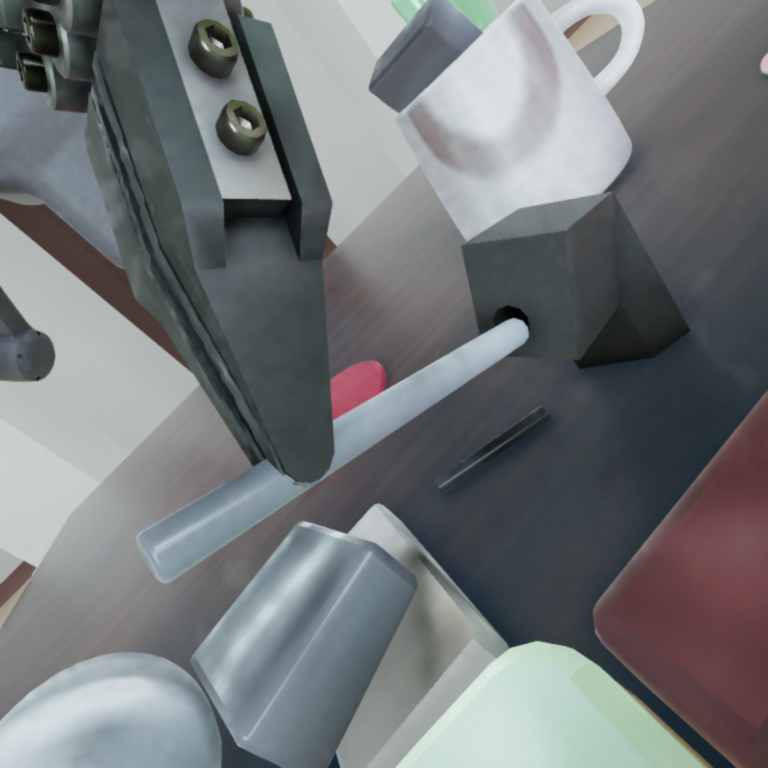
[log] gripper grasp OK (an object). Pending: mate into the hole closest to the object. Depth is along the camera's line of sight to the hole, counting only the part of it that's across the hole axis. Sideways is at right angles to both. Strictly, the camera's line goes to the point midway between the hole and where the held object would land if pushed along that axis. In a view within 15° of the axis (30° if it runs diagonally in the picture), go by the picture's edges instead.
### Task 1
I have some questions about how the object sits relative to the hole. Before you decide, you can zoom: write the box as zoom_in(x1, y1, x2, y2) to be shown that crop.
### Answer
zoom_in(440, 270, 580, 410)
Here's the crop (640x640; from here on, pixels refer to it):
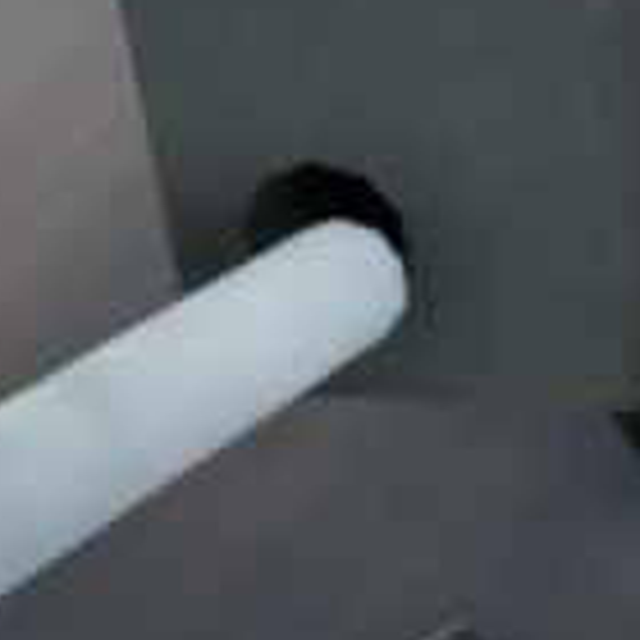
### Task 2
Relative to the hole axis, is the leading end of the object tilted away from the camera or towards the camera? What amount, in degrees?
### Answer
away, 2.8 degrees
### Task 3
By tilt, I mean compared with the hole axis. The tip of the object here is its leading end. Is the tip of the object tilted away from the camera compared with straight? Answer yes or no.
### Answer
yes
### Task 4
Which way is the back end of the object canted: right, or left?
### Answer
It's canted left.
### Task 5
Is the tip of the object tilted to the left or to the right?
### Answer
The tip is tilted to the right.
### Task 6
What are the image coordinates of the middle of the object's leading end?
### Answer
[351, 278]
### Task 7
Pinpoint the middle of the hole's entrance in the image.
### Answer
[324, 245]
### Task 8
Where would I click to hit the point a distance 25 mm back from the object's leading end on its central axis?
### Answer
[63, 458]
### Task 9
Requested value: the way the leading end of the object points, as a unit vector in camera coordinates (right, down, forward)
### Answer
[0.67, -0.38, 0.64]
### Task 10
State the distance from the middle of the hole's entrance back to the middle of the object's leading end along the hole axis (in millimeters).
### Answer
2.0 mm
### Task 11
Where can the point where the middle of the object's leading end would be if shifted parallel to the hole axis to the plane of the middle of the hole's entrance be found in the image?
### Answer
[368, 261]
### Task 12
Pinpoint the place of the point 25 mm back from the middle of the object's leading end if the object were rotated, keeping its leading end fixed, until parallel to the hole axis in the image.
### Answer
[103, 532]
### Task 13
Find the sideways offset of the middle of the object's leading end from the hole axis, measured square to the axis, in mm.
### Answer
2.4 mm
